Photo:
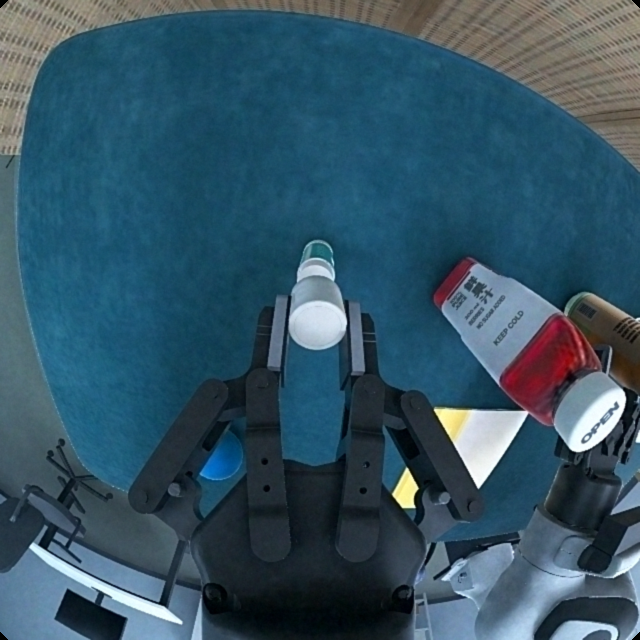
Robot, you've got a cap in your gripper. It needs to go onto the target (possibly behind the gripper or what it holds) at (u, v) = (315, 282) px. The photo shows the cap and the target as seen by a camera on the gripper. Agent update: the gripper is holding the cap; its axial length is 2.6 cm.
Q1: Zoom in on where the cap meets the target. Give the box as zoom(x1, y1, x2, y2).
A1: zoom(250, 220, 380, 350)
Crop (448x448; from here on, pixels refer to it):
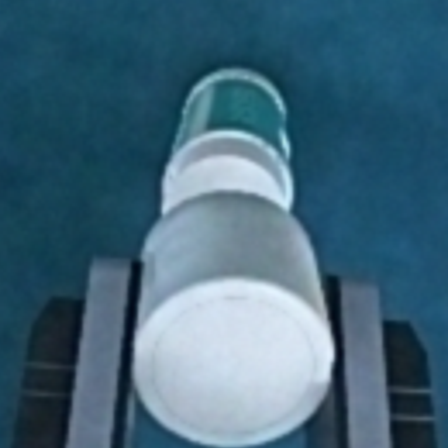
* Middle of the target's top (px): (224, 216)
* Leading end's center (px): (227, 269)
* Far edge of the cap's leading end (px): (218, 343)
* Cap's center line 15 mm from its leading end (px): (230, 323)
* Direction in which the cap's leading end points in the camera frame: [-0.04, -0.53, 0.84]
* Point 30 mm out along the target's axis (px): (218, 276)
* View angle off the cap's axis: 28°
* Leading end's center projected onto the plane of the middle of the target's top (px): (233, 201)
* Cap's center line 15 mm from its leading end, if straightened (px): (223, 308)

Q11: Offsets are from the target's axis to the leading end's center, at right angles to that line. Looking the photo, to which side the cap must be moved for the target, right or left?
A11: Left

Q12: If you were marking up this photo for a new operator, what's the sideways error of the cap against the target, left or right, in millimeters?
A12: Right, 1.2 mm

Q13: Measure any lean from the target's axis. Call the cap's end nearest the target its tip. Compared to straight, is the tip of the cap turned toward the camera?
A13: Yes

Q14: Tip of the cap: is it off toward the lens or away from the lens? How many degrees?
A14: Toward the lens, 8°

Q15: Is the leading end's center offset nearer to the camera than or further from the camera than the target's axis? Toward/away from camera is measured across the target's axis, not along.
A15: Nearer

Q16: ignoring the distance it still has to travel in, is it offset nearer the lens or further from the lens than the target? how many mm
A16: nearer the lens, 2.9 mm

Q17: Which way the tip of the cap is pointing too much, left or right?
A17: It points too much to the left.

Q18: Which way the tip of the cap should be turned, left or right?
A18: It should be turned to the right.
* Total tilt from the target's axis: 9°
